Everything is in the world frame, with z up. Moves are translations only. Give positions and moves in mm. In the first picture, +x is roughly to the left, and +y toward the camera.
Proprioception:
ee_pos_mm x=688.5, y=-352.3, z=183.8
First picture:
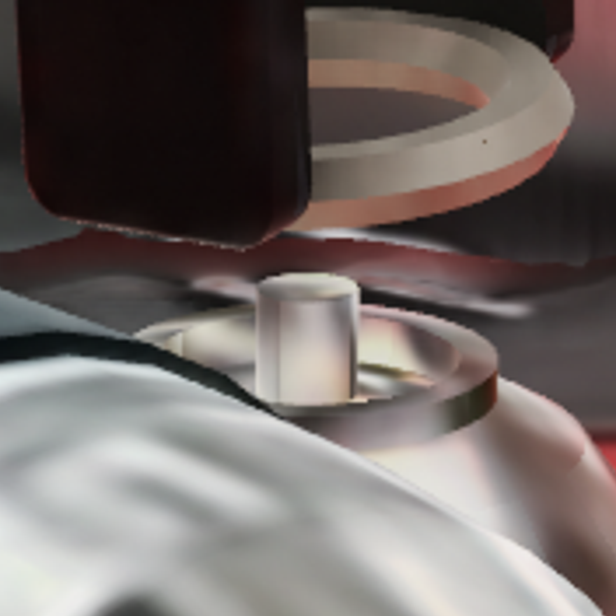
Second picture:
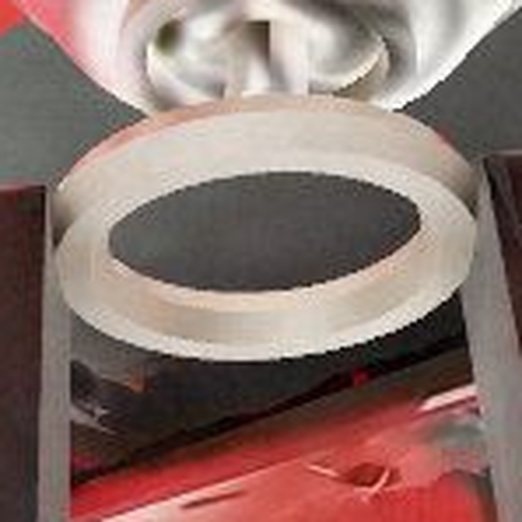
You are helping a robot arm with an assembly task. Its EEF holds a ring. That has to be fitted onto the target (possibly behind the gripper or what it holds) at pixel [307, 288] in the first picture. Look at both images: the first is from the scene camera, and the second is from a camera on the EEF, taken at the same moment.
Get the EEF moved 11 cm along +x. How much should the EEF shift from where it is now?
x=110.0, y=0.0, z=0.0
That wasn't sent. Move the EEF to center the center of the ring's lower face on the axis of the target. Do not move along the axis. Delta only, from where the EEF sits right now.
x=0.2, y=0.4, z=0.0
